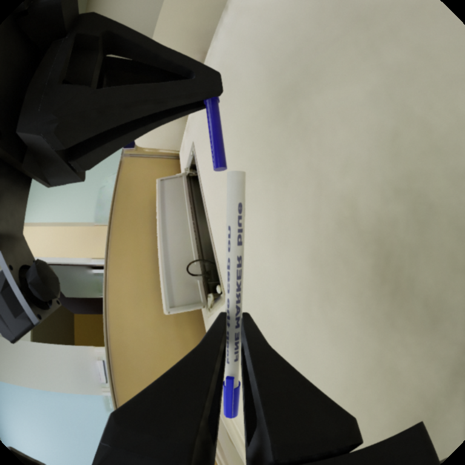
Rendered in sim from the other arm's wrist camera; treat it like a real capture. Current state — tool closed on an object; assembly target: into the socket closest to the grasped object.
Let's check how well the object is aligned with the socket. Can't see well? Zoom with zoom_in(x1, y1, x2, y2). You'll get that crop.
zoom_in(160, 90, 260, 190)
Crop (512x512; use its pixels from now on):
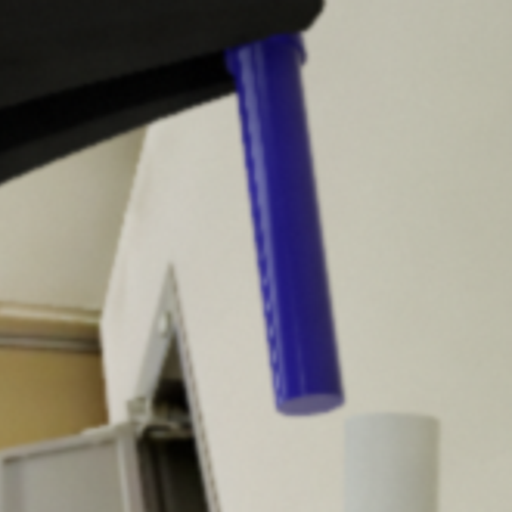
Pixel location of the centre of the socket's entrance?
[392, 420]
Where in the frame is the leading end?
[310, 405]
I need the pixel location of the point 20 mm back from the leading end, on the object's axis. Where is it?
[284, 202]
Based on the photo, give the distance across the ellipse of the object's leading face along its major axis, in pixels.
70
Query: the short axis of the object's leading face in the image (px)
20
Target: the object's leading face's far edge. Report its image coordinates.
[312, 415]
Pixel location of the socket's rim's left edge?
[352, 419]
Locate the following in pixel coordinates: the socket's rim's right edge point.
[432, 421]
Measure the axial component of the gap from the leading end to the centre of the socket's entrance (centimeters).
0.1
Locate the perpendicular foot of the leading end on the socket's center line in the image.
[393, 406]
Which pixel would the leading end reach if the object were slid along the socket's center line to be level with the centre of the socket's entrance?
[310, 419]
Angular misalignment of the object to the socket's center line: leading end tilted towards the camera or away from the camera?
Towards
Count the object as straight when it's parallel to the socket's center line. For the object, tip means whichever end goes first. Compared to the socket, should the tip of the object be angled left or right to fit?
Left.
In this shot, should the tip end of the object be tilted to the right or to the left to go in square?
It should be tilted to the left.
